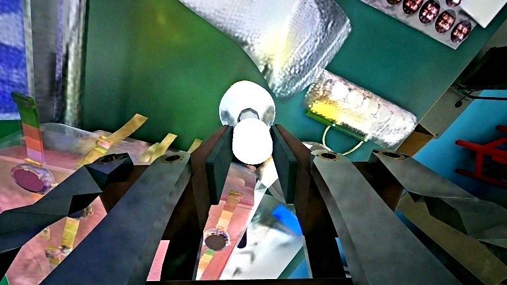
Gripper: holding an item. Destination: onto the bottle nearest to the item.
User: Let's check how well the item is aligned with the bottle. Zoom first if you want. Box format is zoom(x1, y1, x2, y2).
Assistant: zoom(200, 70, 300, 170)
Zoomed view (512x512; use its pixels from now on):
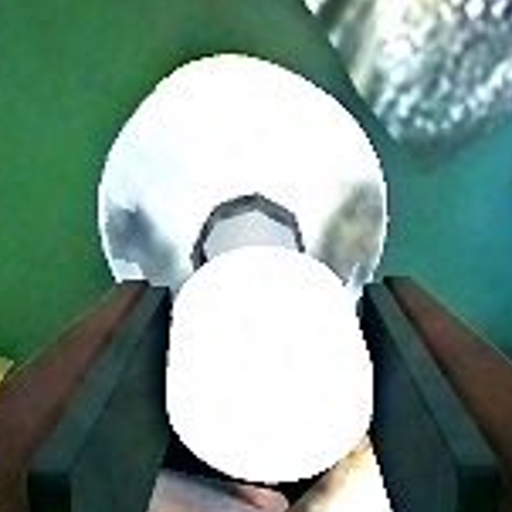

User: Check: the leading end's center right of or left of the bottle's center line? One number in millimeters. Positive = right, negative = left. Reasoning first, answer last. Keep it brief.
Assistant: Leading end at (263, 332), bottle at (250, 263)
Gap along the axis ≈ 36.3 mm
Pushed straight on, it lands at (261, 277)
Its miss has a component of 11.8 px right
Scale that way ≈ 5.14 px/mm
Offset = 11.8 / 5.14 = 2.3 mm
Answer: 2.3

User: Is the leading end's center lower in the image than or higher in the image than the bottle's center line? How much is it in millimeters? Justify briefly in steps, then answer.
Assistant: Leading end at (263, 332), bottle at (250, 263)
Gap along the axis ≈ 36.3 mm
Pushed straight on, it lands at (261, 277)
Its miss has a component of 13.4 px down in the image
Scale that way ≈ 5.02 px/mm
Offset = 13.4 / 5.02 = 2.7 mm
Answer: lower, 2.7 mm

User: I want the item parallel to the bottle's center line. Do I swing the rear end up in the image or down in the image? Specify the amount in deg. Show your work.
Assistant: Leading end at (263, 332)
10 mm back along its center line: (264, 368)
If it were straight, that would be at (264, 354)
The difference has a component of 14.4 px down in the image
At about 6.73 px/mm, that's 14.4 / 6.73 = 2.1 mm
Its rear end leans asin(2.1 / 10) = 12° that way, so its leading end points up in the image
Answer: up, 12 deg

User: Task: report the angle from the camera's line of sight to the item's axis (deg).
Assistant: 30 deg

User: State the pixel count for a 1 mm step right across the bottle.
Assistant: 5.2

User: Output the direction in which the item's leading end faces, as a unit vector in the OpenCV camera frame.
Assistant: [-0.02, -0.54, 0.84]

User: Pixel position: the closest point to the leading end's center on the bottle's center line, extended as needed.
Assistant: (248, 315)
